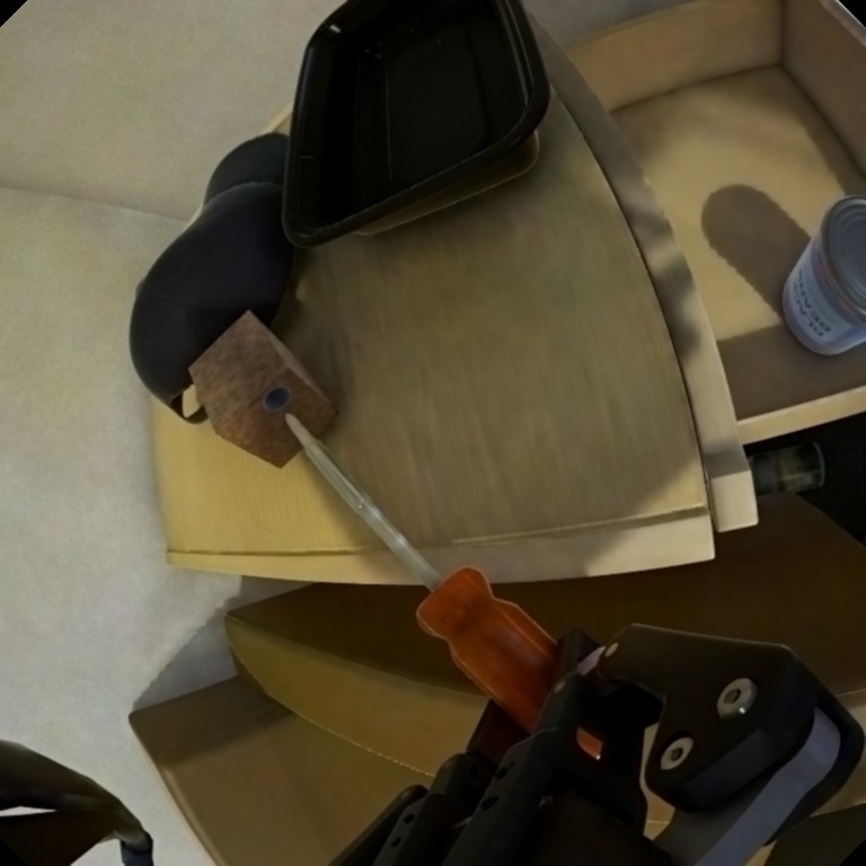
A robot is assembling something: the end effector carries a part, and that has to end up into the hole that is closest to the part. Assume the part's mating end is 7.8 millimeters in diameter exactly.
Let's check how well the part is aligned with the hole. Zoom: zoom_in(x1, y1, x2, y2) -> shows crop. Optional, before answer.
zoom_in(220, 350, 350, 480)
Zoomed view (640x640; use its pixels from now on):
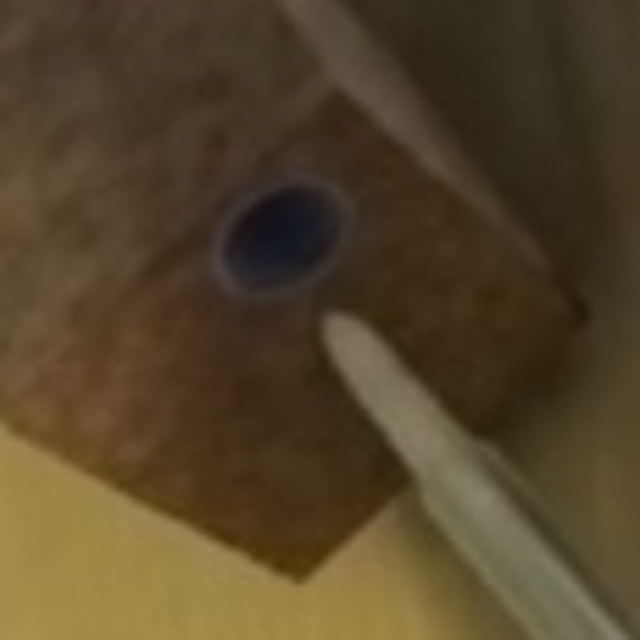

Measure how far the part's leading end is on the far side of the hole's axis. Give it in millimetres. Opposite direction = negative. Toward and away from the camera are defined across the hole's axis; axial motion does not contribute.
-5.3

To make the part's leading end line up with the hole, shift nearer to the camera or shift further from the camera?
Further

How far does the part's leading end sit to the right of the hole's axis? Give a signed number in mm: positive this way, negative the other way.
-0.4

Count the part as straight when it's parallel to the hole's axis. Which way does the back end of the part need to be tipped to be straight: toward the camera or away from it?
The back end needs to be tipped toward the camera.

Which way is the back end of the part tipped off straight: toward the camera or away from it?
The back end is tipped away from the camera.

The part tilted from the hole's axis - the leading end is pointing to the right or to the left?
Left

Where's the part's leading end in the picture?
(328, 318)

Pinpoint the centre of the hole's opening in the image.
(283, 240)

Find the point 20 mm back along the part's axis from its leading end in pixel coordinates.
(446, 460)

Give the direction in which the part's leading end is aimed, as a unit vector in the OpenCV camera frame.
[-0.68, -0.63, 0.37]

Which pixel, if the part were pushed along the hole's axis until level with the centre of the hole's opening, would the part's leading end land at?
(260, 211)
